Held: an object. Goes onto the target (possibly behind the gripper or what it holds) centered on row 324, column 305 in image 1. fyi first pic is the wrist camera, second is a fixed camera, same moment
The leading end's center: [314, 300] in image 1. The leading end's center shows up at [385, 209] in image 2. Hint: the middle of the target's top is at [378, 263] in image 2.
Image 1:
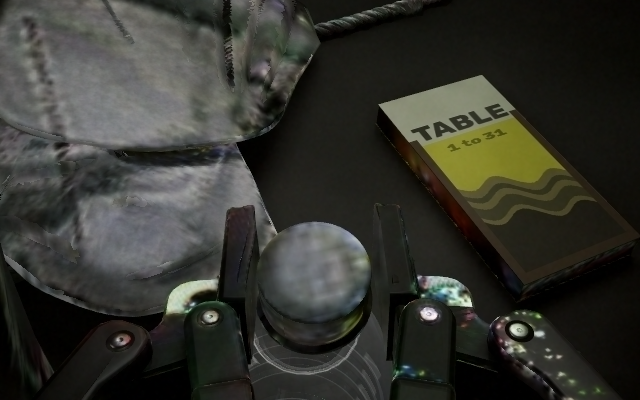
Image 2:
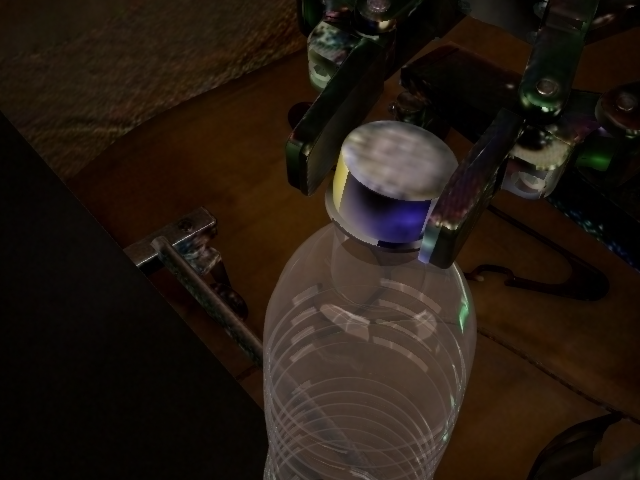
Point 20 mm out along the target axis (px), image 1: [308, 285]
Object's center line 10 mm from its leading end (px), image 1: [313, 283]
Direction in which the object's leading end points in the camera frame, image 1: [0.00, 0.54, 0.84]
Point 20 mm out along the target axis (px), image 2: [385, 216]
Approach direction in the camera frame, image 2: [-0.05, 0.62, 0.78]
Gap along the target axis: 18.0 mm
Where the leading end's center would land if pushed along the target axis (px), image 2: [379, 252]
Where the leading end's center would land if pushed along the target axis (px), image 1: [310, 334]
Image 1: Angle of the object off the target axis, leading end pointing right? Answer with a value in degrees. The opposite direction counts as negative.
3
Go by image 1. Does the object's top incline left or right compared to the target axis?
Left
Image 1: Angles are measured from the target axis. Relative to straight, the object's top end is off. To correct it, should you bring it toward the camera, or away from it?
away
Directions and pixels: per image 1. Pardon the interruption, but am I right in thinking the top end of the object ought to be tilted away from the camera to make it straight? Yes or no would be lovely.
Yes
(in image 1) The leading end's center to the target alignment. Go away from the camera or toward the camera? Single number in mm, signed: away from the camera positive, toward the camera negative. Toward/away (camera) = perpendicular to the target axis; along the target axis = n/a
3.4
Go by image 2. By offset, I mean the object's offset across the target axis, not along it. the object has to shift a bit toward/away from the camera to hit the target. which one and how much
toward, 3.9 mm
